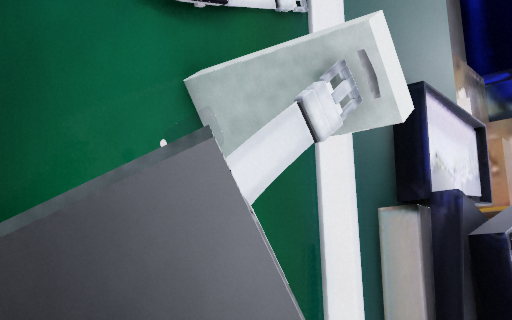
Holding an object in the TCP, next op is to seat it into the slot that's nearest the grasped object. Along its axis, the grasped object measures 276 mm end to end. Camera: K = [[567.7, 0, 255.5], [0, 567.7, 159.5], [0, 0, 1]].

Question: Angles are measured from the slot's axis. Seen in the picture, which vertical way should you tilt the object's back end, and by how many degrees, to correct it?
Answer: Up, 9°
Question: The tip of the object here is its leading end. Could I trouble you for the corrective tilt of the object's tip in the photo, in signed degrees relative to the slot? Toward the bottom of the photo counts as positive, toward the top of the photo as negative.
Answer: +9°
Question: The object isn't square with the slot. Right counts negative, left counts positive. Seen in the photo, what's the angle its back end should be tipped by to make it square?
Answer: -9°
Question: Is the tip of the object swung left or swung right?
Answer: It's swung right.
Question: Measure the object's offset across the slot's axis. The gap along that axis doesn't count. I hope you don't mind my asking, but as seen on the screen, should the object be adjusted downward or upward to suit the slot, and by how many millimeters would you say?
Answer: Upward, 2.2 mm
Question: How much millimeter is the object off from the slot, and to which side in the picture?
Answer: 5.6 mm to the left
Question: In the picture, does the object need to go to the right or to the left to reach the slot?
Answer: It needs to go to the right.
